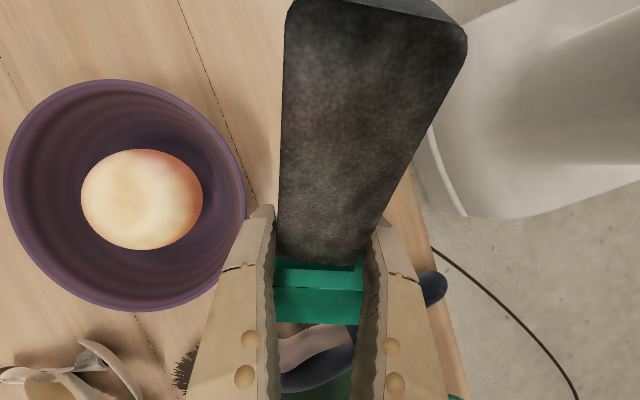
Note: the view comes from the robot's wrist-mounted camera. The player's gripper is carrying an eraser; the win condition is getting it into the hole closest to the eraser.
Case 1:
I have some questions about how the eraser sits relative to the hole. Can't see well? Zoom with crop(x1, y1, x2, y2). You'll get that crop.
crop(200, 0, 580, 380)
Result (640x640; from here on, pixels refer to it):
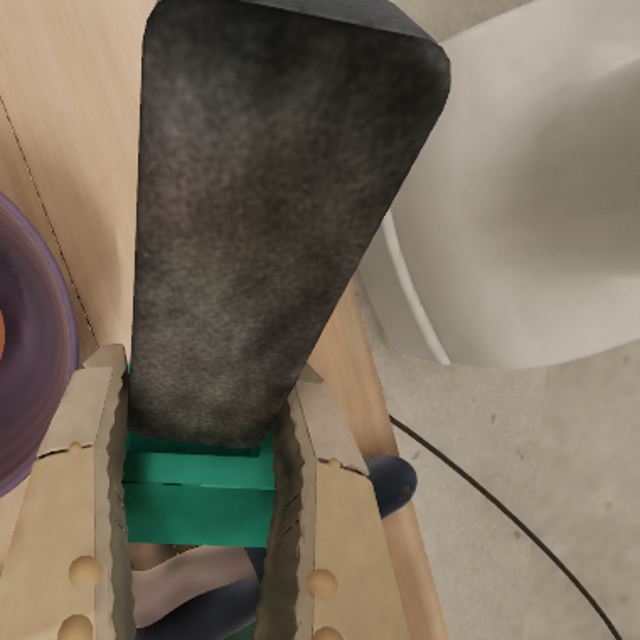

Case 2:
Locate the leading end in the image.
(195, 408)

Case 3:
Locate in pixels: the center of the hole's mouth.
(192, 418)

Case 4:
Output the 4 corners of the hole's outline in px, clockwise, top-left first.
(133, 384), (253, 391), (261, 457), (121, 451)

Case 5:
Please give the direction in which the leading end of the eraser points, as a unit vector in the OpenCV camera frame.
[-0.15, 0.65, 0.75]

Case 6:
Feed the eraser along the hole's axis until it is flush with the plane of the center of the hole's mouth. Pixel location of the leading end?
(194, 415)

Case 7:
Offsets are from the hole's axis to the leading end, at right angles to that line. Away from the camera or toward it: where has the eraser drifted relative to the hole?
Away from it

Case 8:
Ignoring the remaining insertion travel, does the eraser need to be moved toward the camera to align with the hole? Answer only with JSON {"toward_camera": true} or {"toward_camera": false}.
{"toward_camera": true}

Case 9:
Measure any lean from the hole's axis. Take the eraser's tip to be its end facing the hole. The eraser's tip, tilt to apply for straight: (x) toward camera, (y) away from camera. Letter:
x

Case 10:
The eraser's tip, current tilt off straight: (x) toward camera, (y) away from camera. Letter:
y

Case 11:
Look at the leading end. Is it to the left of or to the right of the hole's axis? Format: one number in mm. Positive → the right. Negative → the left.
0.5

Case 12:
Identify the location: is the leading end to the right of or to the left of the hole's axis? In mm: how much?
0.5 mm right

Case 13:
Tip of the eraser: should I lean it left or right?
Right.

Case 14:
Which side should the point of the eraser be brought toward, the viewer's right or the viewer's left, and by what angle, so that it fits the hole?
The viewer's right, 5°

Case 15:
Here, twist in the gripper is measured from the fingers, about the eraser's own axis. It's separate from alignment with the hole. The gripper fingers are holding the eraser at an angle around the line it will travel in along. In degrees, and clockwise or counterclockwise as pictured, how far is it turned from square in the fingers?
2 degrees, clockwise

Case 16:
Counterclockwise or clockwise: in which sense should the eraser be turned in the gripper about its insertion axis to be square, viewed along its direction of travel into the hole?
Counterclockwise

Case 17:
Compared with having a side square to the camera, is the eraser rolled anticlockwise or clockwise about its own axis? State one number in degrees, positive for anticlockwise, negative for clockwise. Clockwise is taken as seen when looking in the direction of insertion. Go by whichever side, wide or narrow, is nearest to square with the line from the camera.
9
